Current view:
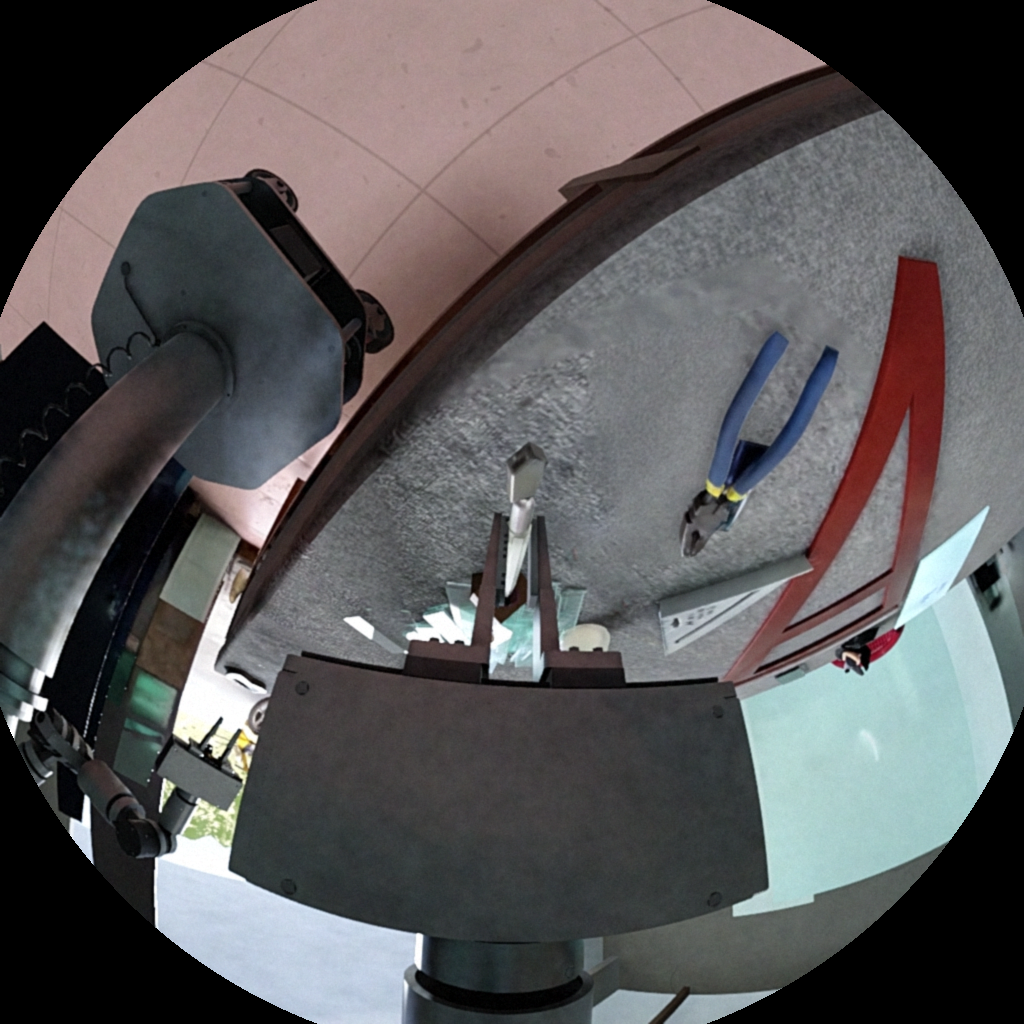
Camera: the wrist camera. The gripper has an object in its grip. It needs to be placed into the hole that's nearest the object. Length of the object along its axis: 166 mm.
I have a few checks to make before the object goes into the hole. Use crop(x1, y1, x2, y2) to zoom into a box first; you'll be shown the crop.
crop(460, 540, 560, 640)
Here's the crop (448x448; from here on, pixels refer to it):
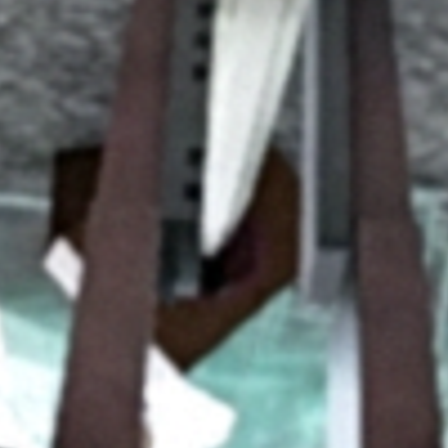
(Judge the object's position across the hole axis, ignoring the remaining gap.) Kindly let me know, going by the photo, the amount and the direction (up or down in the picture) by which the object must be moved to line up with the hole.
Down, 2 mm
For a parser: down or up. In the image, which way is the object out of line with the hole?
up
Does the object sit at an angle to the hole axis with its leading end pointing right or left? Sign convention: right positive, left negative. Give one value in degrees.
5
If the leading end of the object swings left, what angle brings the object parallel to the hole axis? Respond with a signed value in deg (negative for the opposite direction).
5
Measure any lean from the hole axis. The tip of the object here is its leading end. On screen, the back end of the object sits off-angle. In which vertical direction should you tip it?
Down
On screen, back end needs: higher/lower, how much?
Lower, 9°
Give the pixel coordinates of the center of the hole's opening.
(211, 248)
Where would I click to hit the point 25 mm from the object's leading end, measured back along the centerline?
(214, 189)
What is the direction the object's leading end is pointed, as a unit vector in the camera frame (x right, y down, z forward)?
[-0.07, 0.46, 0.88]
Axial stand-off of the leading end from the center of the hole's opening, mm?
Unclear from nearly end-on: roughly 0 to 19 mm. A look from the side would help.
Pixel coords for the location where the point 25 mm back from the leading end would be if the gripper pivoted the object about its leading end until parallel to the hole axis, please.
(228, 216)
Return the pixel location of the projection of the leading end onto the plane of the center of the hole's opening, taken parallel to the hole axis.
(203, 235)
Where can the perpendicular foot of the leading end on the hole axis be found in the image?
(213, 247)
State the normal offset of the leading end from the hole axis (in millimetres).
2 mm
